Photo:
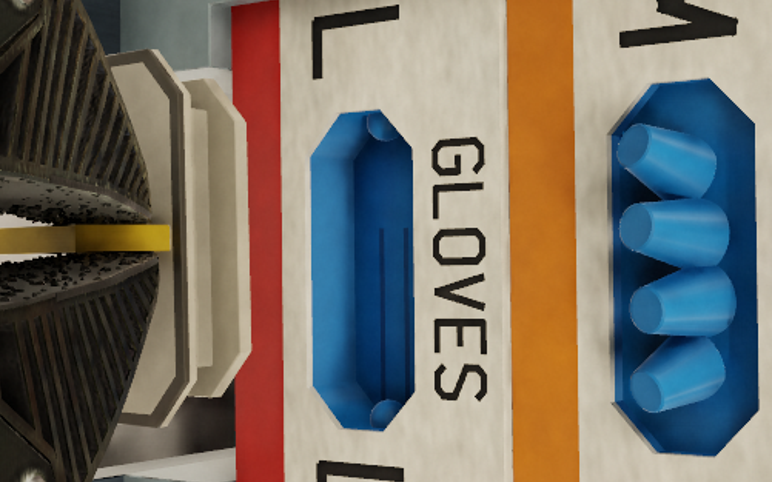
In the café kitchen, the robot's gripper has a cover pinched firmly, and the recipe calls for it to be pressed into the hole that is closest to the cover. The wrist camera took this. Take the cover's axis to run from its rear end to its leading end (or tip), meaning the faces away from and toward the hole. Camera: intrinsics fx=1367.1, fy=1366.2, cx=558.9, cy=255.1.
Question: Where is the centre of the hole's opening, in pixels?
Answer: (358, 269)

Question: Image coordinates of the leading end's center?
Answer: (198, 238)

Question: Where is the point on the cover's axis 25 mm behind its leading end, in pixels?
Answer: (58, 239)

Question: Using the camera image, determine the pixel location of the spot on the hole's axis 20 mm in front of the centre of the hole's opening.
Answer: (278, 270)

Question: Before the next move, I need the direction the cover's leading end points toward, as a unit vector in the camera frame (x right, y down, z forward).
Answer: [0.60, -0.02, 0.80]

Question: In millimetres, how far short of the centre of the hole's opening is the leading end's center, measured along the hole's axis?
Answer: 36 mm

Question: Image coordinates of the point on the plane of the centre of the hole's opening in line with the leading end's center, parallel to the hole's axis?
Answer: (350, 240)

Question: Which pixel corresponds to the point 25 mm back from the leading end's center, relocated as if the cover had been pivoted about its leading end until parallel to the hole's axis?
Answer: (64, 237)

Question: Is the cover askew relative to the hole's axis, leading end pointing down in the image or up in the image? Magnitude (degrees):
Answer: Up, 1 deg

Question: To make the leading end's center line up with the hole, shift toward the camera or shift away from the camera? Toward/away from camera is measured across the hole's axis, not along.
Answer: Toward

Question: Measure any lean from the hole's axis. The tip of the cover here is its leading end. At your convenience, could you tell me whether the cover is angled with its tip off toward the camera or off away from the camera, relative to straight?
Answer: Toward

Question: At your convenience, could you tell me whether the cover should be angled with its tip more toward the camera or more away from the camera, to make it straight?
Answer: Away
